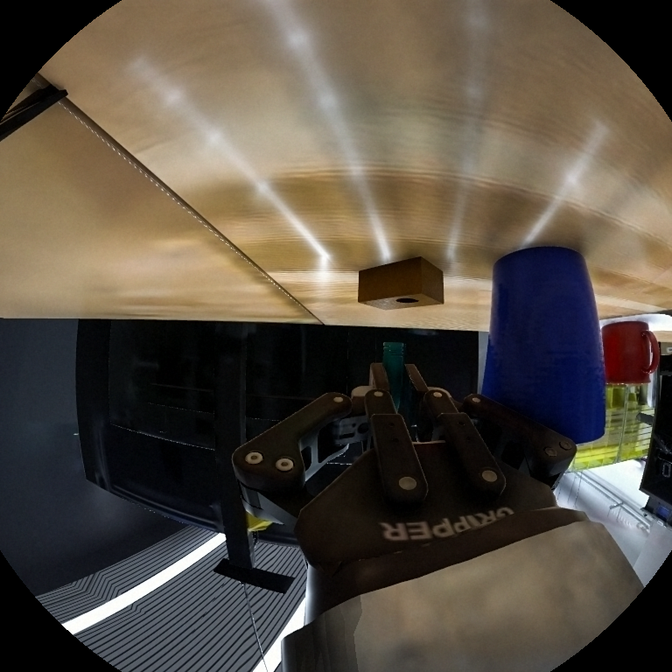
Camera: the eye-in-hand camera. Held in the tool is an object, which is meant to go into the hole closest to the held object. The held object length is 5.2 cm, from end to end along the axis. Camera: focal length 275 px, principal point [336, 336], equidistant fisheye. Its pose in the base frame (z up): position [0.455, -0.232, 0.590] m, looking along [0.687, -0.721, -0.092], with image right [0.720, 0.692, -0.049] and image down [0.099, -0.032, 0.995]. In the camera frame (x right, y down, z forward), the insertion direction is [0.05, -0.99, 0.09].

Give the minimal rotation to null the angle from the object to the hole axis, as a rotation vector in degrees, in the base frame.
[-2, -2, 0]
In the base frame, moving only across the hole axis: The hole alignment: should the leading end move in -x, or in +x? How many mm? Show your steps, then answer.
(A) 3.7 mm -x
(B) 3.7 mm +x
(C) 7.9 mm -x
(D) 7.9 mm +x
Move right ≈ 7.4 mm, along [0.54, 0.84, 0.00]
Move away from the camera ≈ -0.4 mm, along [0.84, -0.54, 0.00]
x: 7.4 × 0.54 + -0.4 × 0.84 = 3.7 mm
Answer: B
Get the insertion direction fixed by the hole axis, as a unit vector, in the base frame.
[0.00, 0.00, -1.00]
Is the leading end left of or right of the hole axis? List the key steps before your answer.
Leading end at [394, 342], hole at [407, 300]
Gap along the axis ≈ 25.8 mm
Pushed straight in, it lands at [395, 300]
Its miss has a component of 11.9 px left
Scale that way ≈ 1.61 px/mm
Offset = 11.9 / 1.61 = 7.4 mm
Answer: Left
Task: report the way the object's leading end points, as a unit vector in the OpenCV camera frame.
[0.05, -1.00, 0.03]
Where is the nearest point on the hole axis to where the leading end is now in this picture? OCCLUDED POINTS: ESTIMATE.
[406, 342]
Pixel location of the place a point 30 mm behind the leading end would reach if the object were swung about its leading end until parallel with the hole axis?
[392, 392]
